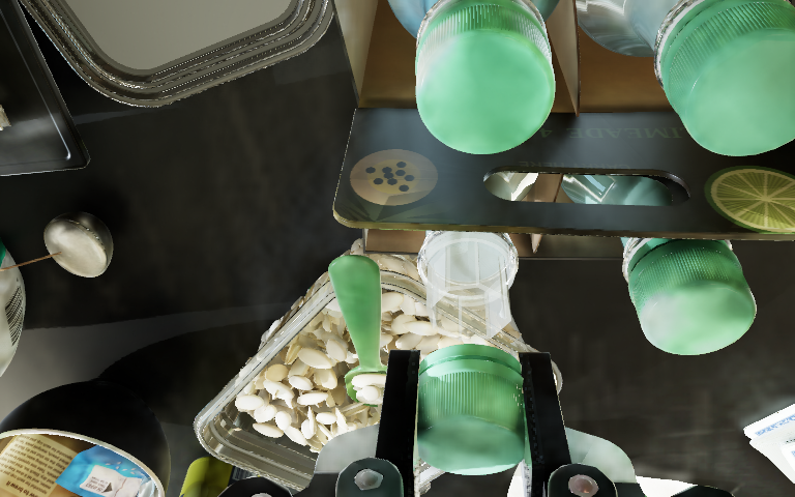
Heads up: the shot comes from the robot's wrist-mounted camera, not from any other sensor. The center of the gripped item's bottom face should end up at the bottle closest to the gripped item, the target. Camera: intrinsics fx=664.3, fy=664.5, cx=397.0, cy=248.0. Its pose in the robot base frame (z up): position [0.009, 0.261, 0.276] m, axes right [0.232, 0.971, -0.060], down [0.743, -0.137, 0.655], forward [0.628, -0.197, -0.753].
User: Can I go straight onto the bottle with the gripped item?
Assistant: No. Tilt the gripped item's back end 5 deg to the near side, pivoting on its leading end. Shift the gripped item 7.1 mm to the near side. Then slide it straight on.
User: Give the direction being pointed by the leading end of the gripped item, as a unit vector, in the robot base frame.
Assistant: [-0.08, 0.02, -1.00]
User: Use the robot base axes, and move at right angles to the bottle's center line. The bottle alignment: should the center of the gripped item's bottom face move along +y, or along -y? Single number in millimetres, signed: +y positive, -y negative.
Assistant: 1.2
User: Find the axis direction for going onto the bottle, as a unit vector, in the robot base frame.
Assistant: [0.00, 0.00, -1.00]
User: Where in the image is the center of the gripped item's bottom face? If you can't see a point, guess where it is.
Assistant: (469,374)
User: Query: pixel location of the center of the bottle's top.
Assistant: (468,313)
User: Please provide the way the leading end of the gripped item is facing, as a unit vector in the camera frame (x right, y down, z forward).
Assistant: [0.06, -0.71, 0.70]
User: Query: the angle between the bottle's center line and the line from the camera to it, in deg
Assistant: 47 deg
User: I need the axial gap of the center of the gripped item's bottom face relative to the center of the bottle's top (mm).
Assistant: 12.8 mm
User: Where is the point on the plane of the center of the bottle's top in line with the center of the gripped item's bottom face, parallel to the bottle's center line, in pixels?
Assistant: (468,333)
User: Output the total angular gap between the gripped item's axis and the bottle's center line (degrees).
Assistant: 5 deg
